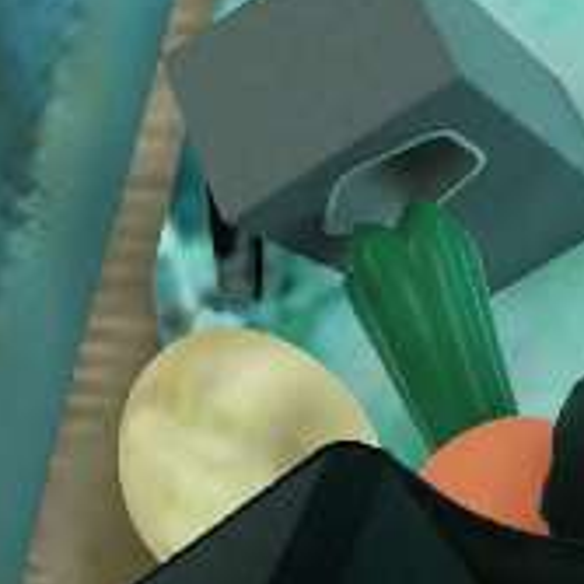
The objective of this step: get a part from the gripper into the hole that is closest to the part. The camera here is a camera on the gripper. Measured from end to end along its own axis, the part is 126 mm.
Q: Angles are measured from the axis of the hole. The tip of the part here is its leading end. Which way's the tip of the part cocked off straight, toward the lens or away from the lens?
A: Away
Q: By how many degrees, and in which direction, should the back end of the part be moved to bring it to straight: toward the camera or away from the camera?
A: 10°, away from the camera
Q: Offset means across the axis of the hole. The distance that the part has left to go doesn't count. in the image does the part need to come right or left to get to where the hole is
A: right
